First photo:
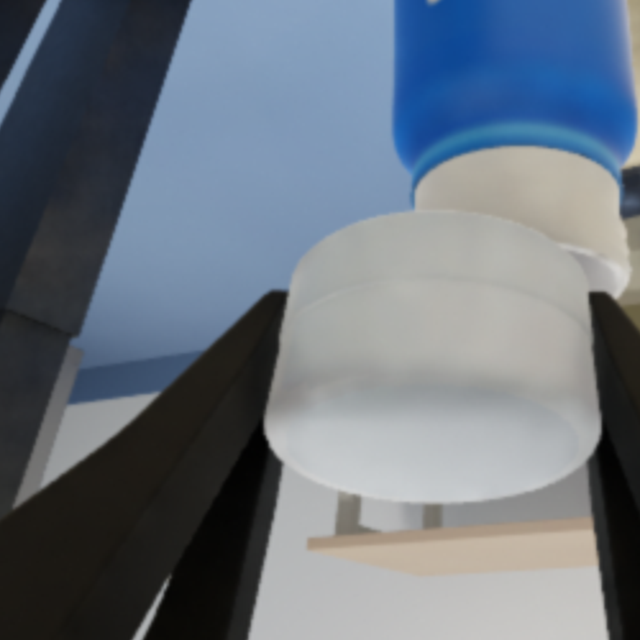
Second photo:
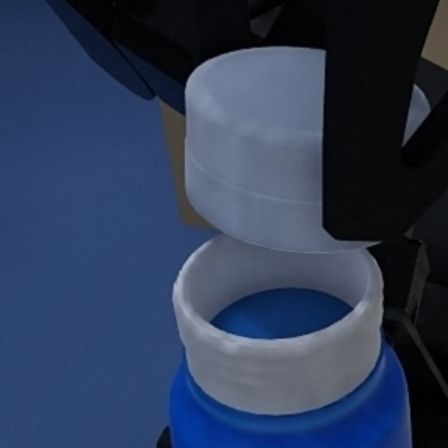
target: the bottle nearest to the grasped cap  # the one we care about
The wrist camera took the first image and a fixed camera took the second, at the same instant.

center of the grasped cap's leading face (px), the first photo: (441, 295)
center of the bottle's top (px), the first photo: (519, 287)
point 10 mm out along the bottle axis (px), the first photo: (521, 353)
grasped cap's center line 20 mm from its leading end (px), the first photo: (433, 448)
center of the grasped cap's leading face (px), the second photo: (304, 192)
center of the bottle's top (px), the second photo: (278, 277)
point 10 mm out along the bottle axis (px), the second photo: (274, 229)
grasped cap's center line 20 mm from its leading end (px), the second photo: (311, 87)
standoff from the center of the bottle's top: 6.0 mm
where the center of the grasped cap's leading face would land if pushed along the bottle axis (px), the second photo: (305, 219)
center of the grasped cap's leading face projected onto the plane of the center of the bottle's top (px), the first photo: (442, 253)
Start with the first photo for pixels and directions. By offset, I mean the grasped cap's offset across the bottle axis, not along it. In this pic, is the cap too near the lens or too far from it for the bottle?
Too near
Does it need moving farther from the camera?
Yes.
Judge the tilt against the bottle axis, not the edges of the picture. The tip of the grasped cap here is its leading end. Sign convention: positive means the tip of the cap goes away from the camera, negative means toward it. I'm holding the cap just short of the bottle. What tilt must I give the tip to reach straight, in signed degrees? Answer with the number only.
-8
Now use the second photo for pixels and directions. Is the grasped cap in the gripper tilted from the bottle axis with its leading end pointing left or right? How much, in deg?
left, 7°
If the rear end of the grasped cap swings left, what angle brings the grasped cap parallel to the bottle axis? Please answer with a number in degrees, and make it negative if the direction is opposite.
7
